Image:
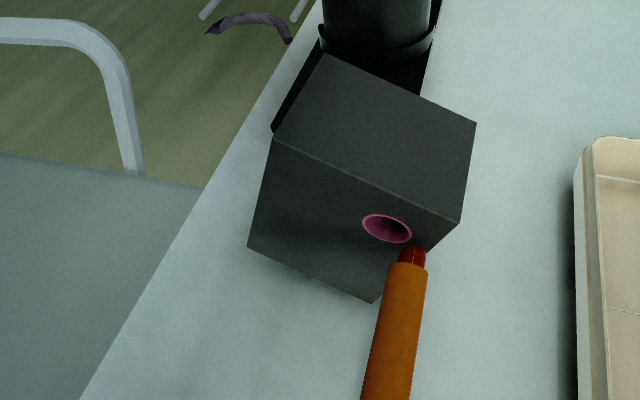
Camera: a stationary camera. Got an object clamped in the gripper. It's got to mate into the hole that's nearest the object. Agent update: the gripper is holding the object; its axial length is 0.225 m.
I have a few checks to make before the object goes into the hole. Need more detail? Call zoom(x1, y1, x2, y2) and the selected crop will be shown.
zoom(310, 170, 540, 400)
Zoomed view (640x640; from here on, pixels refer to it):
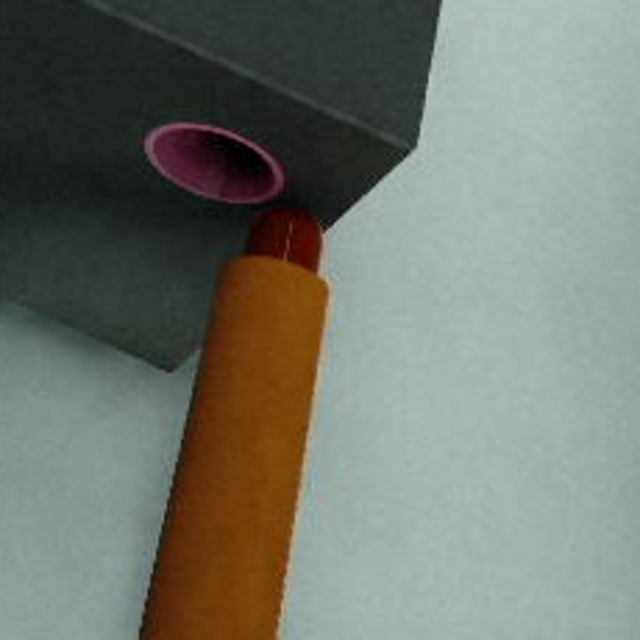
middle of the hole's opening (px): (213,164)
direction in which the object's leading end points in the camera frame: [0.30, -0.74, 0.60]
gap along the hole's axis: 1 mm
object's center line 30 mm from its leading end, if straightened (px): (217,510)
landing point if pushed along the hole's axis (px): (291,207)
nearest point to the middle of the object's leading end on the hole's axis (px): (210,173)
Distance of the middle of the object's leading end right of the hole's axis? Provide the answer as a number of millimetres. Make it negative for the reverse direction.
8
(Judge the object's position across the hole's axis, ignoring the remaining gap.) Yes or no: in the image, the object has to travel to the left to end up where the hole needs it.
Yes
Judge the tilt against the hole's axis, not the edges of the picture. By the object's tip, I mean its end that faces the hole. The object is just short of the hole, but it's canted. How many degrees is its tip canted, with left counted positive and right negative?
+2°
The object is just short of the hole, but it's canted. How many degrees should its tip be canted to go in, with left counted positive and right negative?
-2°
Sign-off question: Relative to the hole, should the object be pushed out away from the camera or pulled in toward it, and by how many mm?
In toward the camera, 4 mm
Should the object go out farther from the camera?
No
